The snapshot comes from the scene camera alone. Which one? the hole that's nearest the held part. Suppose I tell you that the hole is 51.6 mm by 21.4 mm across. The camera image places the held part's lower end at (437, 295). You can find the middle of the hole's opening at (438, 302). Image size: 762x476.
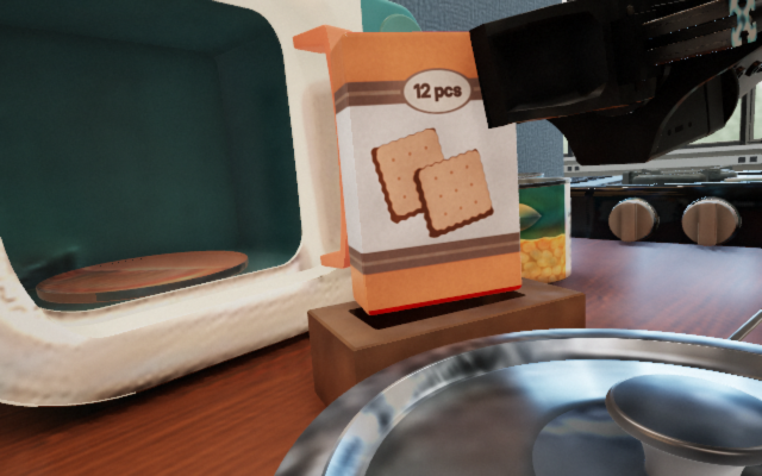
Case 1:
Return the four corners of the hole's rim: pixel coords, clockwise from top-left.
(346, 310), (484, 282), (528, 295), (376, 330)
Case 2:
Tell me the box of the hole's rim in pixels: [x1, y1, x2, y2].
[346, 282, 528, 330]
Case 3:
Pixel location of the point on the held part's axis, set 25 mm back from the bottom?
(431, 212)
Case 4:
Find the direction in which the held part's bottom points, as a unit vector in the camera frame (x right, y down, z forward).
[0.08, 0.98, 0.16]
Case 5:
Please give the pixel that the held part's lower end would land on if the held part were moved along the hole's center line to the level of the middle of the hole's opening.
(437, 304)
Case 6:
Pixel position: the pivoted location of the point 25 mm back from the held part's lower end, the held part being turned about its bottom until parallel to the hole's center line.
(432, 212)
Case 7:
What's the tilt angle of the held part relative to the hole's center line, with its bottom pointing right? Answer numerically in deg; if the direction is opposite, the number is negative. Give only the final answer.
+0.8
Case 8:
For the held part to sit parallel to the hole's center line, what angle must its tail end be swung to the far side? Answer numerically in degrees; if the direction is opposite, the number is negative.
+0.6
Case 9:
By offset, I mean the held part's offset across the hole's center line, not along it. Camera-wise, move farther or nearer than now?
Farther
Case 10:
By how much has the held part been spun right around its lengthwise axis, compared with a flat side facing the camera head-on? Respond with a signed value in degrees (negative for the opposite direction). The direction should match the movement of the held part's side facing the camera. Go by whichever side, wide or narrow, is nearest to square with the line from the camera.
+22.3
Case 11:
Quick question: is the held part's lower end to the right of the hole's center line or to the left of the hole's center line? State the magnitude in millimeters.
0.2 mm left
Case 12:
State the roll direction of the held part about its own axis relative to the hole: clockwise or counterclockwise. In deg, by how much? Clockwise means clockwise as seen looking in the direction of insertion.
9.1° clockwise
